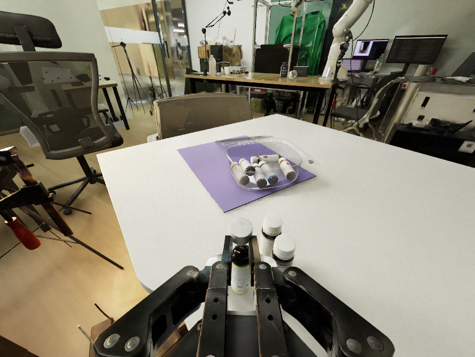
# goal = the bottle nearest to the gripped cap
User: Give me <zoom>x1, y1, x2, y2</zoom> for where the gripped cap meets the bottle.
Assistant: <zoom>190, 200, 290, 300</zoom>
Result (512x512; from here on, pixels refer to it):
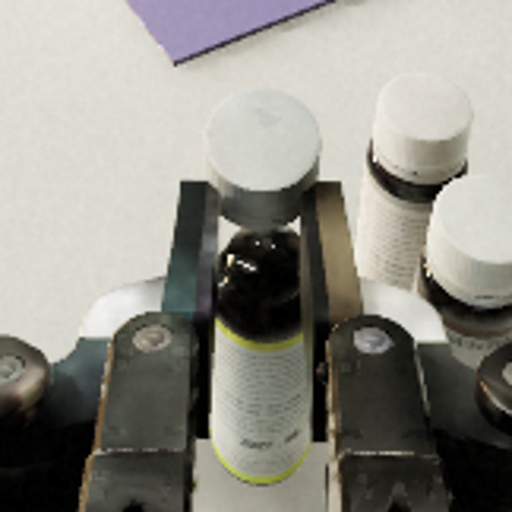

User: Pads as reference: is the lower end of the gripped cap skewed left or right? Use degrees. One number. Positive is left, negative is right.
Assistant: 1

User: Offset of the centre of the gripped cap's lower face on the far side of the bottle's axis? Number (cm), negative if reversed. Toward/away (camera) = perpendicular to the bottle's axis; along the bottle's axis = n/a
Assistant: 0.1

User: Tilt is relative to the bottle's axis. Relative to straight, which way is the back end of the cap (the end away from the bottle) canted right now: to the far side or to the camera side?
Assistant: Camera side

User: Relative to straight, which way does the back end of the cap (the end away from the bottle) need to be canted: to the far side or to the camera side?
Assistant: Far side

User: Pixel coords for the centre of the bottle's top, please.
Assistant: (266, 254)

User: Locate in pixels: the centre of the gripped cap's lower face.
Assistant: (260, 176)

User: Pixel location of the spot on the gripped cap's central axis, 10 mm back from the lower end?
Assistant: (261, 147)

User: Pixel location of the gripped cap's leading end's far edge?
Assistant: (262, 125)

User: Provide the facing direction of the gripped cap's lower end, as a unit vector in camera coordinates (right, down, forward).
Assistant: [-0.01, 0.72, 0.69]

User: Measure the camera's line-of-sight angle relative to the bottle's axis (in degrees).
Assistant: 36

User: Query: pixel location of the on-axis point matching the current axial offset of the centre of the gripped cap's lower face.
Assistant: (269, 179)

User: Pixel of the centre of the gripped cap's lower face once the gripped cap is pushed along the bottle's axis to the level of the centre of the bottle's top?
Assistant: (258, 250)
